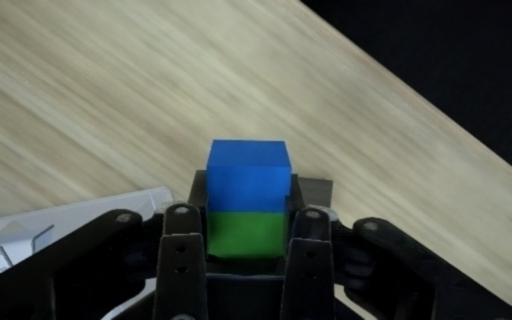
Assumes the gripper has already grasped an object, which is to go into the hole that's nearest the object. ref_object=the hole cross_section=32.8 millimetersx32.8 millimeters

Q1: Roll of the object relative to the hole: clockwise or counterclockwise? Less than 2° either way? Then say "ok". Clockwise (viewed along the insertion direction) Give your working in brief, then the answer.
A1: Across its leading end, its midline runs from [216, 243] to [276, 244]
Matched to the hole, that would run from [218, 239] to [276, 247]
So it's rolled about 14° counterclockwise
Answer: Counterclockwise
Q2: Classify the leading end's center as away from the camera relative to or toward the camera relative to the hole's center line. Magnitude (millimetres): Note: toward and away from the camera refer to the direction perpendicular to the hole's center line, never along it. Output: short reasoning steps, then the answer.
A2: Leading end at [246, 243], hole at [245, 247]
Gap along the axis ≈ 3.0 mm
Pushed straight in, it lands at [246, 249]
Its miss has a component of 2.2 px toward the camera
Scale that way ≈ 1.15 px/mm
Offset = 2.2 / 1.15 = 1.9 mm
Answer: Toward, 1.9 mm
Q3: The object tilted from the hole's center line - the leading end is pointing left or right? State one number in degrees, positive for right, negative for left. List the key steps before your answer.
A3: Leading end at [246, 243]
30 mm back along its center line: [248, 182]
If it were straight, that would be at [248, 181]
The difference has a component of 0.1 px right
At about 2.36 px/mm, that's 0.1 / 2.36 = 0.0 mm
Its back end leans asin(0.0 / 30) = 0° that way
Answer: 0
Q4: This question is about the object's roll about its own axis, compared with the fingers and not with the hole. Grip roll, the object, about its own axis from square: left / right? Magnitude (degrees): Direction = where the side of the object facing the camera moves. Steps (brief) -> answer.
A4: Across its leading end, its midline runs from [216, 243] to [276, 244]
Square in the fingers, that would run from [216, 242] to [276, 244]
So it's rolled about 1° right
Answer: Right, 1°
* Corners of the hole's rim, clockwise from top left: [221, 226], [286, 234], [275, 272], [199, 261]
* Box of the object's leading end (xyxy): [214, 227, 278, 261]
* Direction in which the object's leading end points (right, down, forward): [-0.03, 0.94, 0.35]
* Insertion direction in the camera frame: [-0.03, 0.95, 0.31]
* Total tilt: 2°
